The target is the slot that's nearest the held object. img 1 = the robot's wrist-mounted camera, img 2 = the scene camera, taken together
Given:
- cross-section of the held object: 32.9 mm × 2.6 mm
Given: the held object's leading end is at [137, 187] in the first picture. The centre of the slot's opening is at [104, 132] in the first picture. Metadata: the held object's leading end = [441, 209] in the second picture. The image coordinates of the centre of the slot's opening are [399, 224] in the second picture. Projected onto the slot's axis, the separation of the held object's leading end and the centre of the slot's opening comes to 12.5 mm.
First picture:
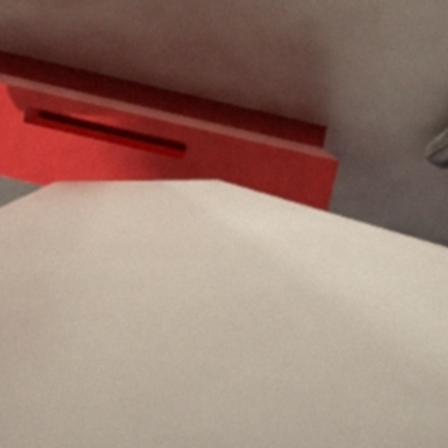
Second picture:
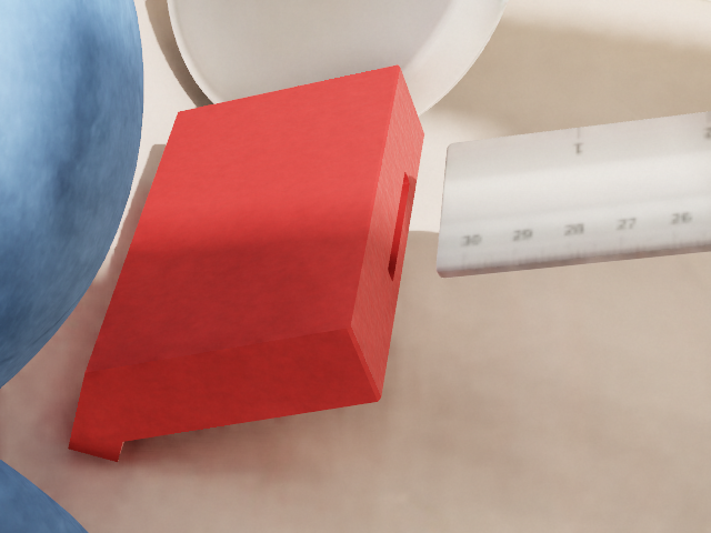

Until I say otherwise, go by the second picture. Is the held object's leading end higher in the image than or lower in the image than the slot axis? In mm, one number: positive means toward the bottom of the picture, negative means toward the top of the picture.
-1.4

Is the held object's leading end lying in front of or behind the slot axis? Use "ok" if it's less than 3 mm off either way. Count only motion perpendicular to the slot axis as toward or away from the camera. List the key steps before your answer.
Leading end at [441, 209], slot at [399, 224]
Gap along the axis ≈ 12.5 mm
Pushed straight in, it lands at [381, 221]
Its miss has a component of 16.3 px toward the viewer
Scale that way ≈ 1.33 px/mm
Offset = 16.3 / 1.33 = 12.3 mm
So: In front

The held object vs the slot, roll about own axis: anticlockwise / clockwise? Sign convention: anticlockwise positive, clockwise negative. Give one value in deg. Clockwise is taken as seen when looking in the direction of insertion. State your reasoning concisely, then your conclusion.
Across its leading end, its midline runs from [436, 276] to [447, 146]
Matched to the slot, that would run from [431, 262] to [451, 160]
So it's rolled about 14° anticlockwise
So: 14

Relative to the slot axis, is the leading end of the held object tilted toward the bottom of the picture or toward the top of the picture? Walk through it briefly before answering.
Leading end at [441, 209]
50 mm back along its center line: [698, 181]
If it were straight, that would be at [695, 162]
The difference has a component of 19.1 px toward the bottom of the picture
At about 5.3 px/mm, that's 19.1 / 5.3 = 3.6 mm
Its tail end leans asin(3.6 / 50) = 4° that way, so its leading end points toward the top of the picture
So: Up
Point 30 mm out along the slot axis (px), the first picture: [94, 139]
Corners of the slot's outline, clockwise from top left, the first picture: [25, 106], [187, 143], [183, 160], [22, 122]
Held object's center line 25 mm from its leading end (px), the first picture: [138, 190]
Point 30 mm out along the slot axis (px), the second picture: [541, 198]
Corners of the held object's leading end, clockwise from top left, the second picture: [445, 142], [448, 150], [437, 280], [434, 272]
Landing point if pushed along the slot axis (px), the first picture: [139, 183]

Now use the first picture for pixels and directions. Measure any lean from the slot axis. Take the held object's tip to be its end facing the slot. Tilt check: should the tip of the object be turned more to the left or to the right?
right

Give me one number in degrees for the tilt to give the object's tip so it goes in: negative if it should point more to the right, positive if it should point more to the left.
-3°

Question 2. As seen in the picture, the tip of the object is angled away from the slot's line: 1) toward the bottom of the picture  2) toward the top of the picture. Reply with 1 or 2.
1

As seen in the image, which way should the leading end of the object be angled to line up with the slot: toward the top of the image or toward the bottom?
top
